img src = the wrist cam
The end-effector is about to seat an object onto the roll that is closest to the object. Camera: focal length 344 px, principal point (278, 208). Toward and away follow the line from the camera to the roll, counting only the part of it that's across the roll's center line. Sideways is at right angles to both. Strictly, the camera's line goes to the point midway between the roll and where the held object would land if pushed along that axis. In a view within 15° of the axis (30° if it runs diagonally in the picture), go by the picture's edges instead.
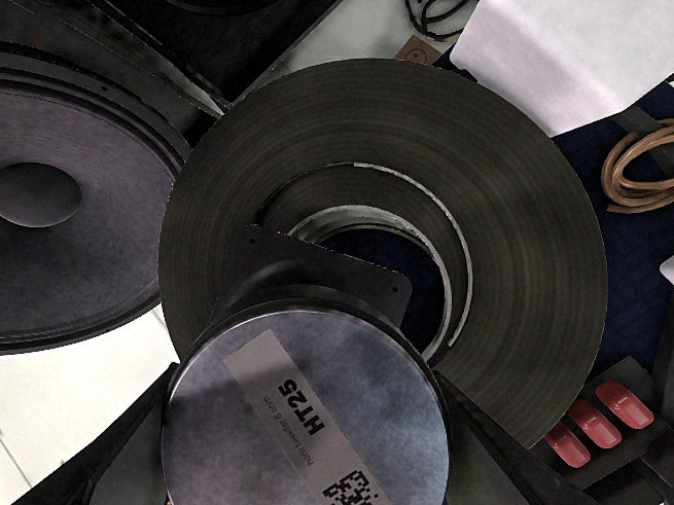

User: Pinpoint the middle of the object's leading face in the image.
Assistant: (299, 332)

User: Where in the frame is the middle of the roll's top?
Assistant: (347, 276)

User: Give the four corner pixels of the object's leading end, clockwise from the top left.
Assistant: (243, 220), (414, 277), (356, 446), (188, 385)

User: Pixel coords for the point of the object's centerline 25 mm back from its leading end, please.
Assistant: (299, 353)

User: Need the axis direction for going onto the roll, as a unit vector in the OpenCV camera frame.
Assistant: [0.25, -0.01, 0.97]

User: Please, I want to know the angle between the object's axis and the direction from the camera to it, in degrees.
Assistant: 20°

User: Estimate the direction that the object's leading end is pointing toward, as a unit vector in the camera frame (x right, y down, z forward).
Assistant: [0.05, -0.01, 1.00]

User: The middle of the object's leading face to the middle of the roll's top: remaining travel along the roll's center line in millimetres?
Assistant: Unclear when looking along the axis: roughly 10 to 30 mm. A side view would help.

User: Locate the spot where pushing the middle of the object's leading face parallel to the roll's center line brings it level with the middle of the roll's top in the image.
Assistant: (304, 323)

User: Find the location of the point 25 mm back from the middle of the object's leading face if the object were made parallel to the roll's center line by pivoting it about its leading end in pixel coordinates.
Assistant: (288, 352)

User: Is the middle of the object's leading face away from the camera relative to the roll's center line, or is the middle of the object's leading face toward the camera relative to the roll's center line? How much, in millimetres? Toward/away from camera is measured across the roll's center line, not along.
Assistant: Away, 34.4 mm

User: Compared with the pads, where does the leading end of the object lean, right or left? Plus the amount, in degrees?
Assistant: Right, 1°

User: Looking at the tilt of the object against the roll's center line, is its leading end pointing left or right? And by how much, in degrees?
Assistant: Left, 10°

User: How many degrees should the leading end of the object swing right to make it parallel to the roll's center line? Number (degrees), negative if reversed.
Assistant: 10

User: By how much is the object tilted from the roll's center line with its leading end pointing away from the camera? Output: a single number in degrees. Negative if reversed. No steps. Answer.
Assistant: 5

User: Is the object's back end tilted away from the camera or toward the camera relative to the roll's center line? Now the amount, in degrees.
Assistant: Toward, 5°
